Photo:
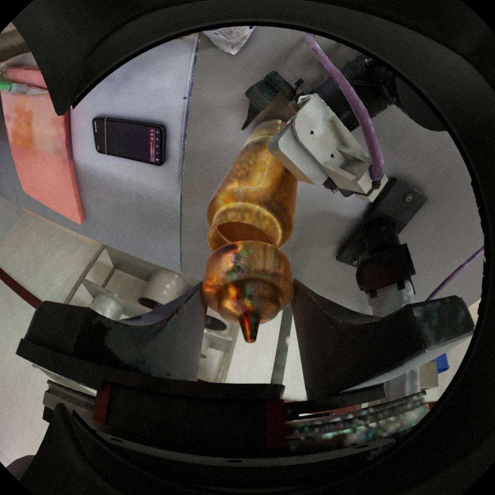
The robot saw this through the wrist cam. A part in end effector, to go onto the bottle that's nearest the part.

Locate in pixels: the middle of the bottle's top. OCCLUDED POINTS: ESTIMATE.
[240, 247]
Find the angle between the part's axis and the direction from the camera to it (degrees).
50°
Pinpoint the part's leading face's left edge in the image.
[204, 266]
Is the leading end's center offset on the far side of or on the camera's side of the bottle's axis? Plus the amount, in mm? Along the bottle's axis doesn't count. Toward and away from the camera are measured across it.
Far side, 0.4 mm
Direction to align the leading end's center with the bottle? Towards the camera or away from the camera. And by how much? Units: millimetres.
Towards, 0.4 mm
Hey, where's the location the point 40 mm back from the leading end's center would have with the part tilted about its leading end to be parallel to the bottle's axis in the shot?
[232, 326]
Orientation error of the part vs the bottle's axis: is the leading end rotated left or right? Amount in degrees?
Left, 12°
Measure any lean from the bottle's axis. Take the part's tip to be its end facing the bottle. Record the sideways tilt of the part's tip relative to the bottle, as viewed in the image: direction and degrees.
Left, 12°
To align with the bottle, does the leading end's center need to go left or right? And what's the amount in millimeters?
Left, 9.1 mm
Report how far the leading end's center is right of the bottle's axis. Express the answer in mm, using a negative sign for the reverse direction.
9.1
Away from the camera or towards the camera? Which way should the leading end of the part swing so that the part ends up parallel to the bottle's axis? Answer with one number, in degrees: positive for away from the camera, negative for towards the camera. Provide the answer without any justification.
-6
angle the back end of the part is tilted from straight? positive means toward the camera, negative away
+6°
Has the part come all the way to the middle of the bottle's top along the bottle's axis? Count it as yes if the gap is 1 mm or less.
No
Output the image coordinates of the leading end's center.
[247, 271]
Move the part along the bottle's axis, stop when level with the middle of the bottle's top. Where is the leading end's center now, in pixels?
[253, 251]
